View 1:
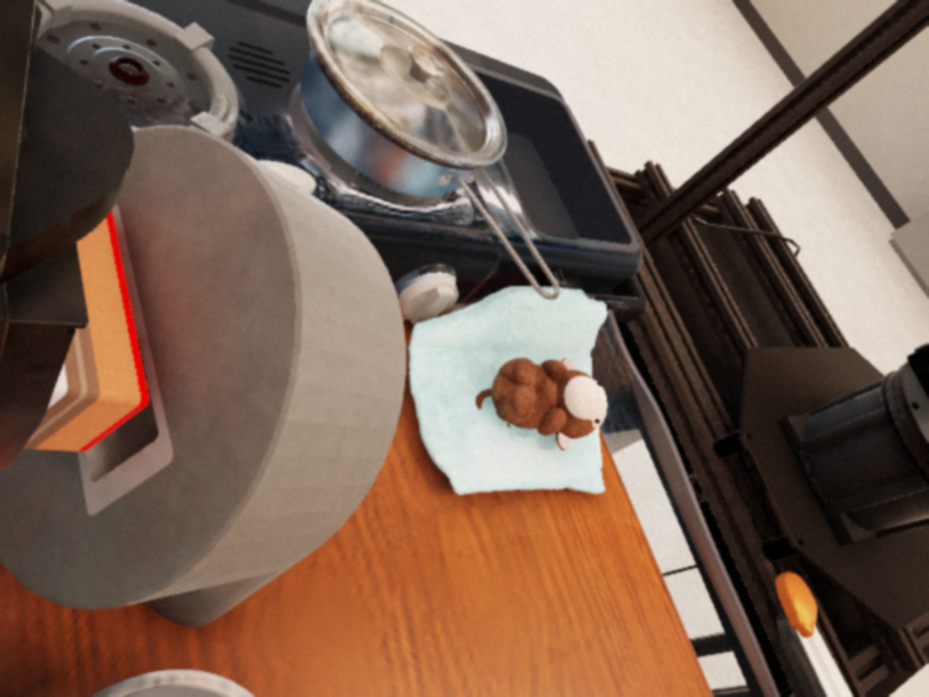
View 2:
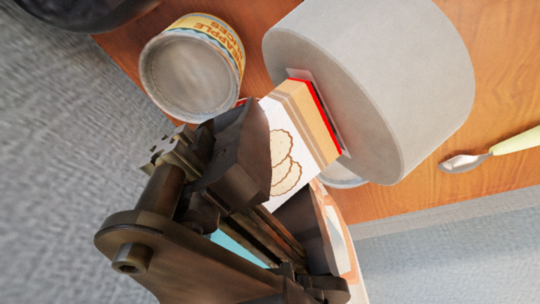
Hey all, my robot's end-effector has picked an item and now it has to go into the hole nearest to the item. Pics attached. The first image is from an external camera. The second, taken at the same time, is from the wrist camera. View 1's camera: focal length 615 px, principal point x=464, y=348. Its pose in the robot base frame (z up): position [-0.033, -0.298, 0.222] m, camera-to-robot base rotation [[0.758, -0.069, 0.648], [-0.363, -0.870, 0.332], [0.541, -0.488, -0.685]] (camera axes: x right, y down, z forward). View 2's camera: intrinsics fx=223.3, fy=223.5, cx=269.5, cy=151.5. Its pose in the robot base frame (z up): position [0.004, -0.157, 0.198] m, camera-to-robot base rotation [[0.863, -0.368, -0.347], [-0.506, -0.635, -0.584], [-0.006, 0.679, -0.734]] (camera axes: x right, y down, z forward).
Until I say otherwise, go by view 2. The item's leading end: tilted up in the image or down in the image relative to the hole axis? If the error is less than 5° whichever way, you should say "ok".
ok

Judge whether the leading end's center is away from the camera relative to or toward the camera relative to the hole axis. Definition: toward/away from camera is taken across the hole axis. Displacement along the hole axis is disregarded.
Toward

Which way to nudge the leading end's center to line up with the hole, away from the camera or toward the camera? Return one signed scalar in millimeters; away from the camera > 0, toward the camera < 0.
5.8

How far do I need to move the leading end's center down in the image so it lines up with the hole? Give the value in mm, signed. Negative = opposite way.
0.6

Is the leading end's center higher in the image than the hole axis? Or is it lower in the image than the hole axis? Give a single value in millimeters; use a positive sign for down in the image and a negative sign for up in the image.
-0.6

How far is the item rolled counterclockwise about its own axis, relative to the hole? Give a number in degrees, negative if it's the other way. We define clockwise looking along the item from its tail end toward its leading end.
1
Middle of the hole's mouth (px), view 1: x=103, y=351
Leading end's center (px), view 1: x=101, y=322
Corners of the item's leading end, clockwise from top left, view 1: x=56, y=250, x=114, y=203, x=155, y=409, x=87, y=452
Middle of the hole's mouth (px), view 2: x=320, y=116
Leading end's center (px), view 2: x=318, y=116
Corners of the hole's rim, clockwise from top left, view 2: x=291, y=75, x=312, y=82, x=346, y=152, x=325, y=139
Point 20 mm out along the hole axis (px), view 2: x=292, y=139
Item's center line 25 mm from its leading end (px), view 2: x=281, y=146
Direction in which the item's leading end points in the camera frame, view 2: [0.77, -0.63, 0.07]
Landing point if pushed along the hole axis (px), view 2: x=322, y=112
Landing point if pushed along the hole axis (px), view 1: x=114, y=325
